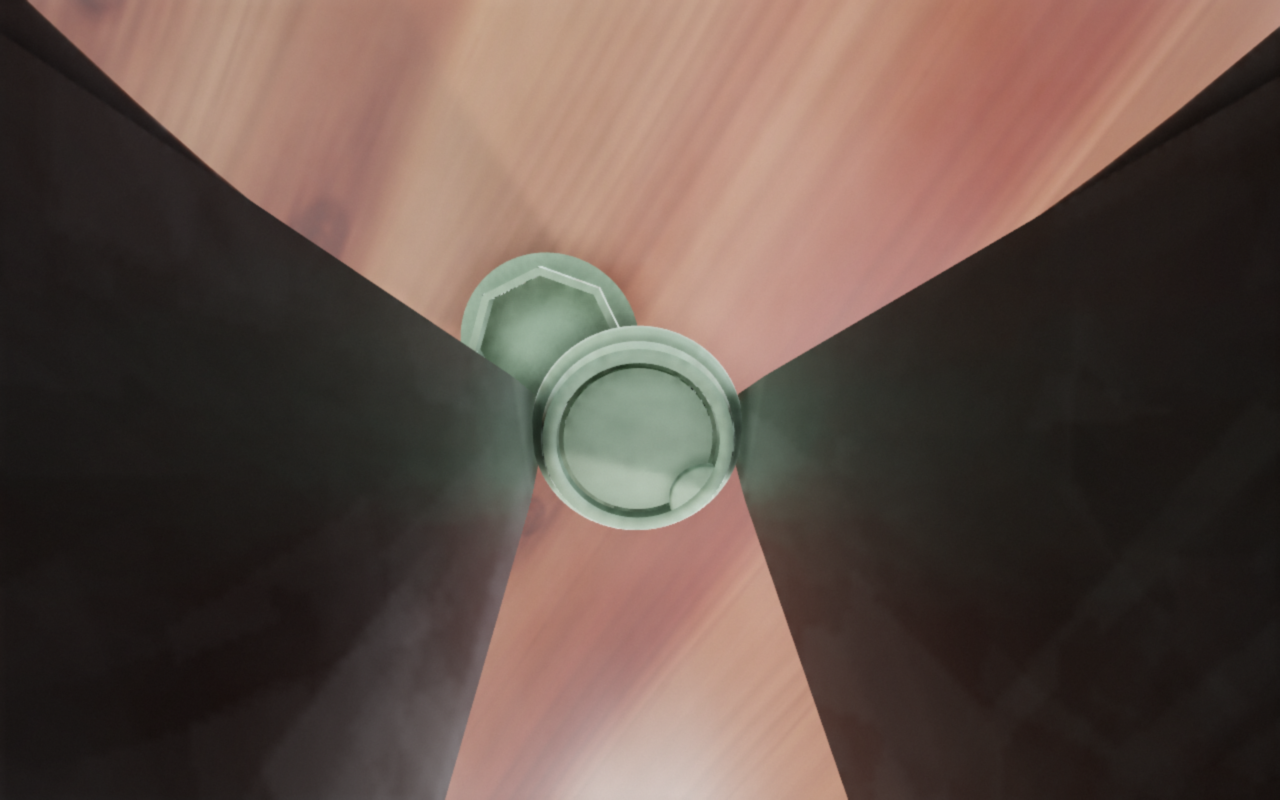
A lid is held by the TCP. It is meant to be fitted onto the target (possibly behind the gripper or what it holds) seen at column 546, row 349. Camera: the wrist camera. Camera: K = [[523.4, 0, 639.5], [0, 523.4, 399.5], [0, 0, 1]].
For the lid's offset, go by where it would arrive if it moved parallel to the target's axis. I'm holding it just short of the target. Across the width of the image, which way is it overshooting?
To the right.

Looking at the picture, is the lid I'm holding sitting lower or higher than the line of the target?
lower

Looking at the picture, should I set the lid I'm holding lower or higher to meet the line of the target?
higher
